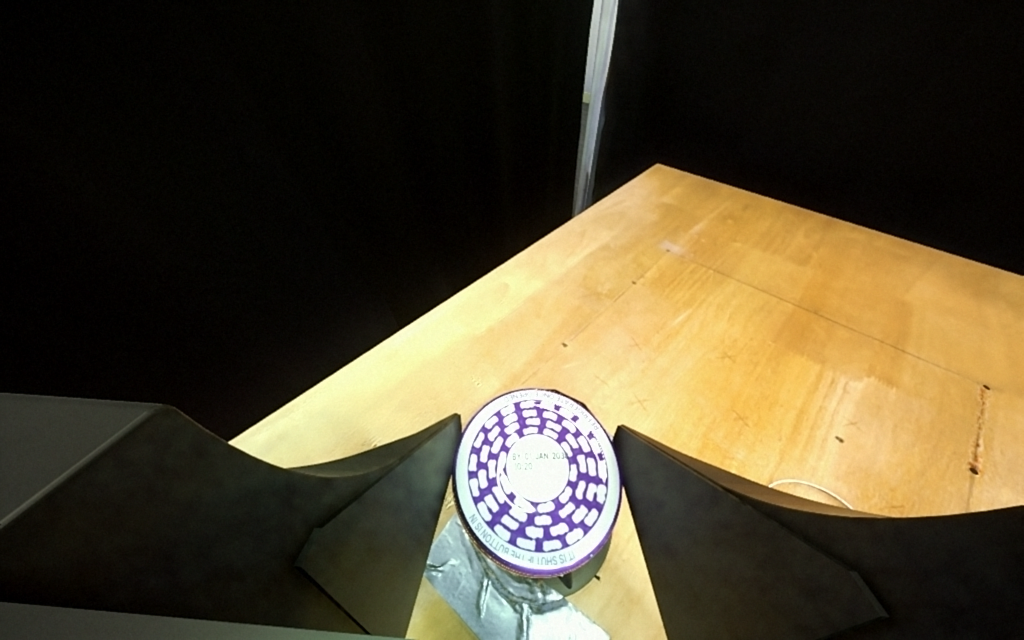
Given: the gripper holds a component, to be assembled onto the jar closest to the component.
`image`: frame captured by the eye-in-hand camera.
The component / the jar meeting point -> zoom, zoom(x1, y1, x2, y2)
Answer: zoom(310, 240, 710, 640)
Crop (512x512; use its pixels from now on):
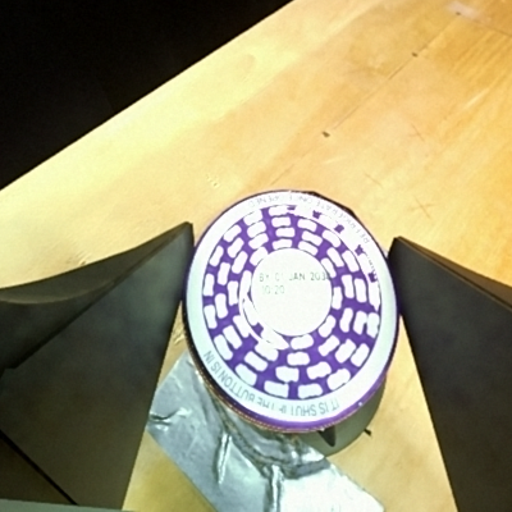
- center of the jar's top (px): (298, 267)
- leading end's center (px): (288, 294)
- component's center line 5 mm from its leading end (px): (290, 291)
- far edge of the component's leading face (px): (295, 196)
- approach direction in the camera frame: [0.05, 0.64, 0.76]
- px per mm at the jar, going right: 2.9
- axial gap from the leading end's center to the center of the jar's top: 7.4 mm
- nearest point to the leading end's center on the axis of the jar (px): (298, 260)
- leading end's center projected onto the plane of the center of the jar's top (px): (288, 301)
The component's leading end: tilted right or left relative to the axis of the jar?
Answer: left
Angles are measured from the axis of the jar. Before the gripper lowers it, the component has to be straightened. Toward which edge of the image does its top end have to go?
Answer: Left
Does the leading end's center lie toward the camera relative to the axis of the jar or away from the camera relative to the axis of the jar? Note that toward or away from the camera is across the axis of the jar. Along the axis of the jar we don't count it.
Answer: toward
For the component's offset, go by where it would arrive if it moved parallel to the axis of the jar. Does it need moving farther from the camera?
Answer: Yes.
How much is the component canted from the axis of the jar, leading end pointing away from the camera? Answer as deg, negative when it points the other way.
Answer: +1
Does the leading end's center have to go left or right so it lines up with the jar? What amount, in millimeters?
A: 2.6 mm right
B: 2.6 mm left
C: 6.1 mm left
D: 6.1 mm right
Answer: A
